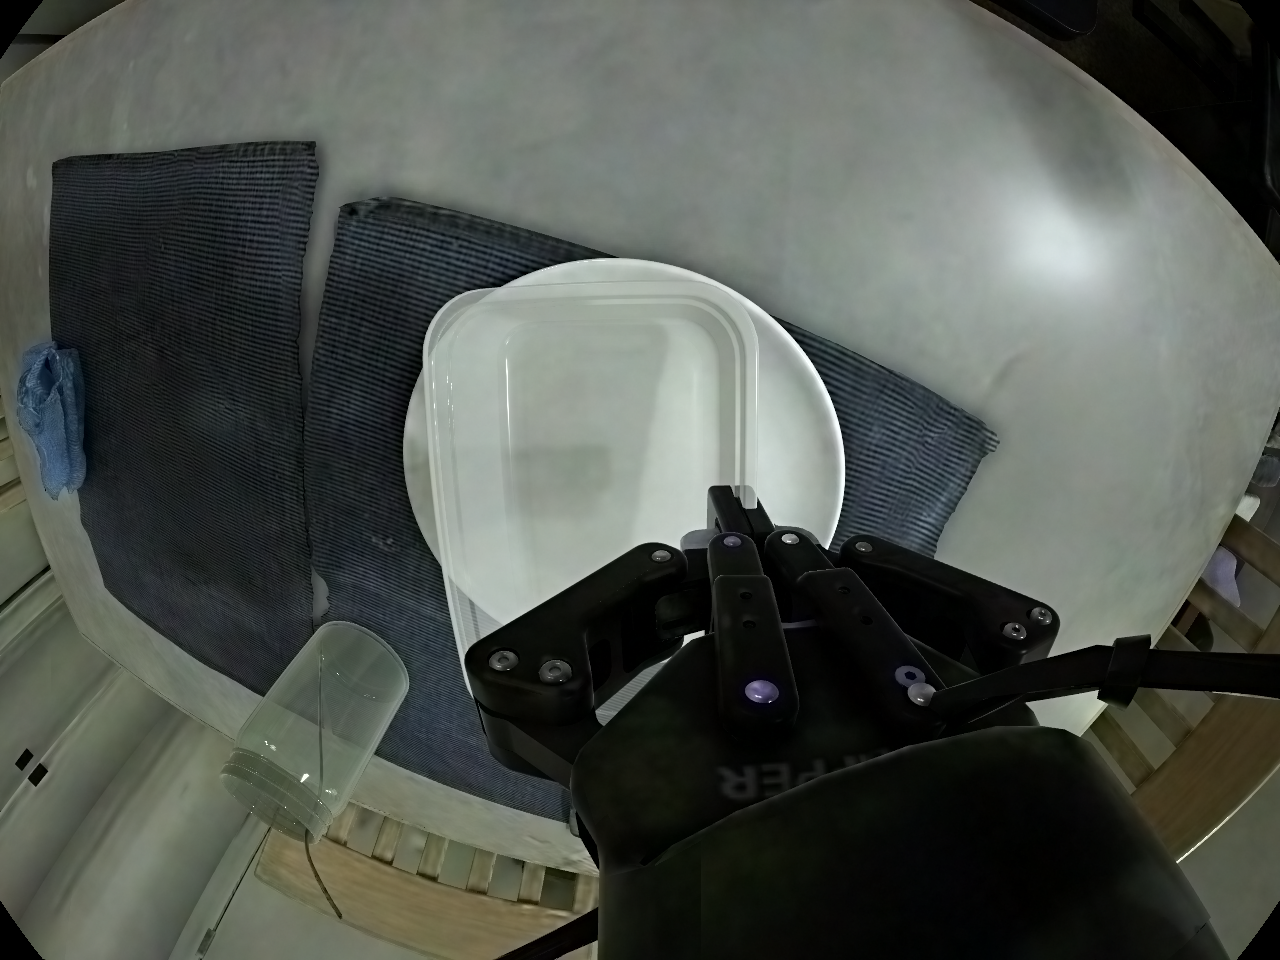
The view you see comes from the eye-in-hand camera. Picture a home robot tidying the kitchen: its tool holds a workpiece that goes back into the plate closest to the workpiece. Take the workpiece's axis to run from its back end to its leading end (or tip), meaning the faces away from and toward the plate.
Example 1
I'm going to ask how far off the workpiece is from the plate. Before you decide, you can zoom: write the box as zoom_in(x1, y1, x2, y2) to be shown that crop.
zoom_in(240, 70, 1010, 840)
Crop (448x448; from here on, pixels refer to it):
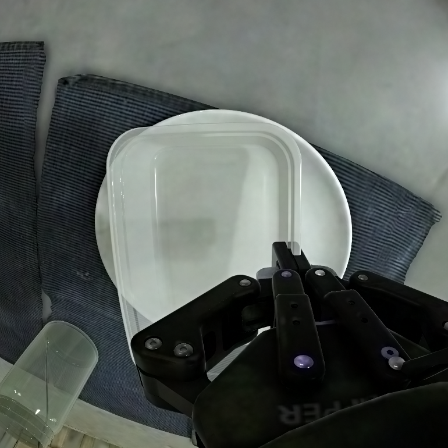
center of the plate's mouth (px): (217, 250)
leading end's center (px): (216, 250)
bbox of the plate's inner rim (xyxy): [101, 118, 346, 342]
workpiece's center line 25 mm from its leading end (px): (211, 261)
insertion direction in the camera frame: [0.09, -0.43, 0.90]
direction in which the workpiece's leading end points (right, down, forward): [0.08, -0.24, 0.97]
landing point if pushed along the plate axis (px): (219, 240)

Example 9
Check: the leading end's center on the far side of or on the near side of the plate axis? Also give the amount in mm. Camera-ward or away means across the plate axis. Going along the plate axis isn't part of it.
near side, 8.2 mm

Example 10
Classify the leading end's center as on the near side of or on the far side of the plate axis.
near side

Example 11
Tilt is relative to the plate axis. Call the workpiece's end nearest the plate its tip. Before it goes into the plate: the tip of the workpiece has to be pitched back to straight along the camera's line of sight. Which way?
Toward the lens

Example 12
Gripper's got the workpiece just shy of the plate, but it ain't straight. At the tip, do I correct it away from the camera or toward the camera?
Toward
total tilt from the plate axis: 12°
